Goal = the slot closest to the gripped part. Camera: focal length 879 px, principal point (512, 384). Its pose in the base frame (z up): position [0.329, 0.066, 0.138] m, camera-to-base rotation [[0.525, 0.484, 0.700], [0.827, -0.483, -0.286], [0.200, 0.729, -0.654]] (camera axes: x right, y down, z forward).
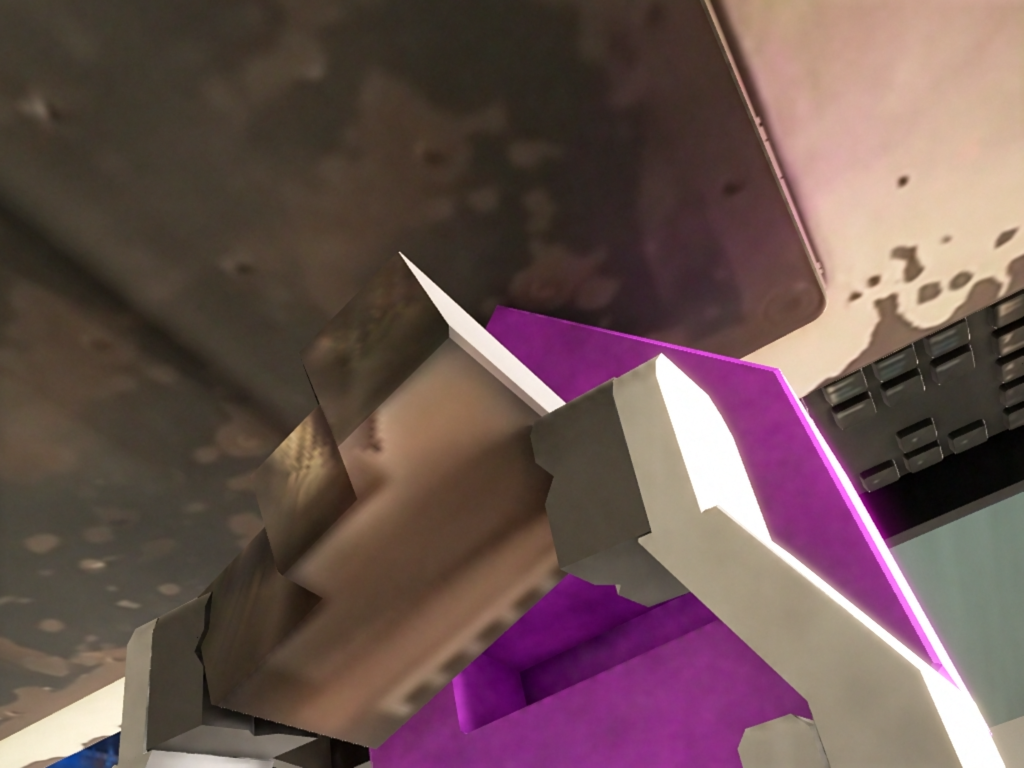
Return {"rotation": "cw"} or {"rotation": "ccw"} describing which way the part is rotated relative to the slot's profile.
{"rotation": "ccw"}
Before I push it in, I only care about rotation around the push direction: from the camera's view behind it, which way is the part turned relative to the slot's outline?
Counterclockwise
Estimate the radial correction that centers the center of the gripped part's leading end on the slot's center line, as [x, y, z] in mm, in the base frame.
[0.0, 2.0, -2.4]
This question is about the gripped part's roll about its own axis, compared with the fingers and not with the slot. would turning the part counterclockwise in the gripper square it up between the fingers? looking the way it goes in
no
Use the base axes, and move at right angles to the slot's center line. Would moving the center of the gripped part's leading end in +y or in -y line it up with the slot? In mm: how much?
2 mm +y
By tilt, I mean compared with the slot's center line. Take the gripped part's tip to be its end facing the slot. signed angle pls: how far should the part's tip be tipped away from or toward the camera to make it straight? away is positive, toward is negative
+2.9°
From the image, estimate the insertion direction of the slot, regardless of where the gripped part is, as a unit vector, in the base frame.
[1.00, 0.00, 0.00]
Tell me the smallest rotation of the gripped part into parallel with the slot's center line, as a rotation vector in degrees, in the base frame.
[0, 1, -3]
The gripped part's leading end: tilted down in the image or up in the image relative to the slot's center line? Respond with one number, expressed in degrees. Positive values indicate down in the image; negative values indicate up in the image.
-1.9
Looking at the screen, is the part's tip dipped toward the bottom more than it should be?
No
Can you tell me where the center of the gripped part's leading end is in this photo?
(485, 586)
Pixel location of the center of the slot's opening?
(584, 621)
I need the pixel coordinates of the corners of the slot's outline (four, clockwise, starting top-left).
(444, 635), (711, 503), (753, 603), (461, 736)
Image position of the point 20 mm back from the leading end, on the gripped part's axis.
(384, 532)
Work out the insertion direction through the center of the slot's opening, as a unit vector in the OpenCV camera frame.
[0.52, 0.48, 0.70]
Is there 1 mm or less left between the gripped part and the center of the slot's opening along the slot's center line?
No
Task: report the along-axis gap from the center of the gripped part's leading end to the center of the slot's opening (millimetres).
26
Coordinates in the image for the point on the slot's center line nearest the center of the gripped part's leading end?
(494, 564)
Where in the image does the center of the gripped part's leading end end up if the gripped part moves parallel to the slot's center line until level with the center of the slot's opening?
(577, 640)
